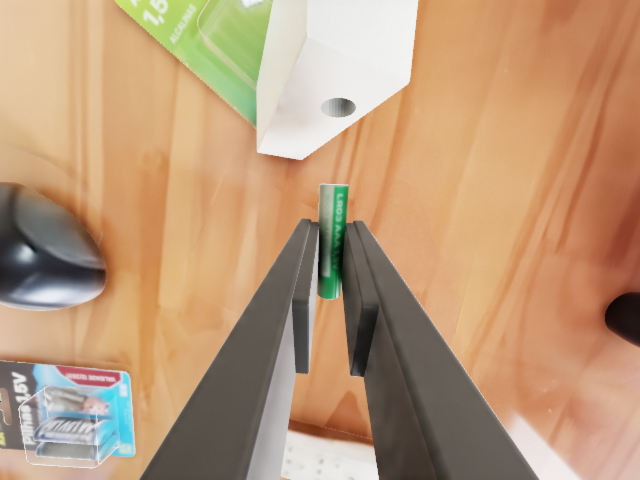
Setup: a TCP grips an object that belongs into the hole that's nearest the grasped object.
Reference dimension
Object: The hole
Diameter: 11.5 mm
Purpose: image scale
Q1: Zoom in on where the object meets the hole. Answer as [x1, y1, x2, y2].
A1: [200, 0, 490, 290]
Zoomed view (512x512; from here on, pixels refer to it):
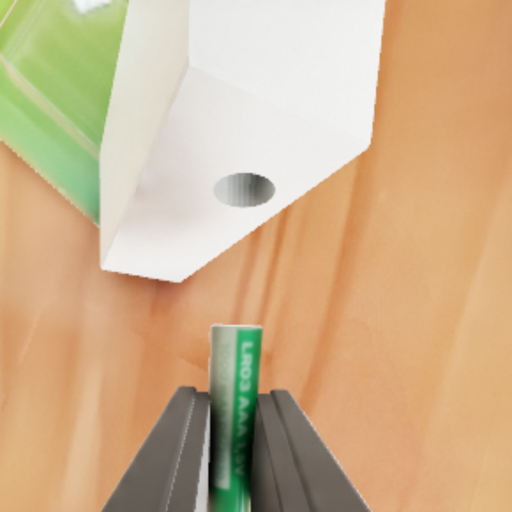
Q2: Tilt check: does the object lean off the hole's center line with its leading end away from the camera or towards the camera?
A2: Towards
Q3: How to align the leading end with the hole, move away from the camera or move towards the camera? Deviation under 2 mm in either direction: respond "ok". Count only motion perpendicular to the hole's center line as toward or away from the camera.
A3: ok
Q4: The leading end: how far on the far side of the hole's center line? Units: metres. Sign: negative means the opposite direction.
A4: -0.0005
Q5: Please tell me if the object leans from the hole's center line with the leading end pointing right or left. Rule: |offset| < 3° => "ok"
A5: ok
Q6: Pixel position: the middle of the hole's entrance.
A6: [243, 191]
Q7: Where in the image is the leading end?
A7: [236, 325]
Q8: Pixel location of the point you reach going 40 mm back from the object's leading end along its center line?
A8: [227, 504]
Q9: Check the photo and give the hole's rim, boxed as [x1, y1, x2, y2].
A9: [213, 172, 275, 207]
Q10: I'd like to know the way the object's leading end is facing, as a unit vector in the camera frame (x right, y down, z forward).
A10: [0.03, -0.95, -0.30]
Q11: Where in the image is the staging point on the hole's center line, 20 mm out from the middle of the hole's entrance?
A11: [237, 303]
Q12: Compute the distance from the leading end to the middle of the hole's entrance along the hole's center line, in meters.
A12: 0.0242 m
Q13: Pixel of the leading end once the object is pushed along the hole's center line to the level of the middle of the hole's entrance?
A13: [243, 190]
